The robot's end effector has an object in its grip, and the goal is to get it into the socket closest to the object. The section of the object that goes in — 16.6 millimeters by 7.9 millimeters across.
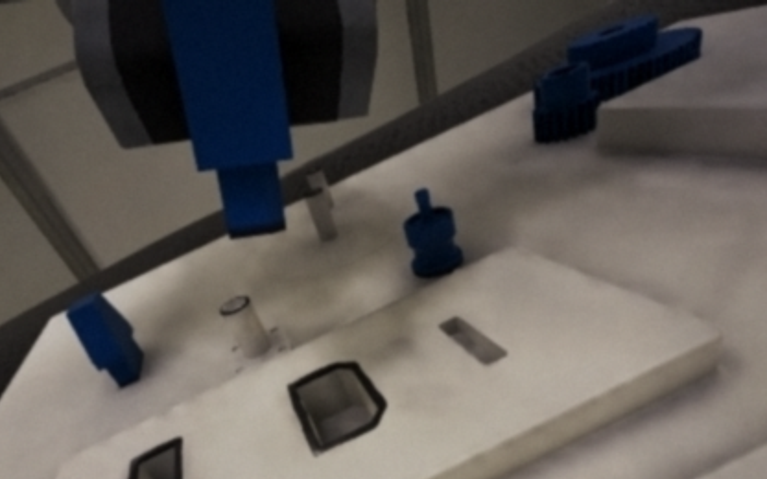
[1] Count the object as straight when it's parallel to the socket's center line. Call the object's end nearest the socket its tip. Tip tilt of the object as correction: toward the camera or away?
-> As correction, the tip should be tilted 6.9° away from the camera.
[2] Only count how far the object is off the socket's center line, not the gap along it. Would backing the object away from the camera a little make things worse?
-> Yes
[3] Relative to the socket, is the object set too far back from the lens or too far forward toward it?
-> Too far back from the lens, 4.5 mm.
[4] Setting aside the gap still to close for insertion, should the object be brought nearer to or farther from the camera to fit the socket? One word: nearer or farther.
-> nearer
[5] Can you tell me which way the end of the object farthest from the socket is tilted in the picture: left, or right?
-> Right
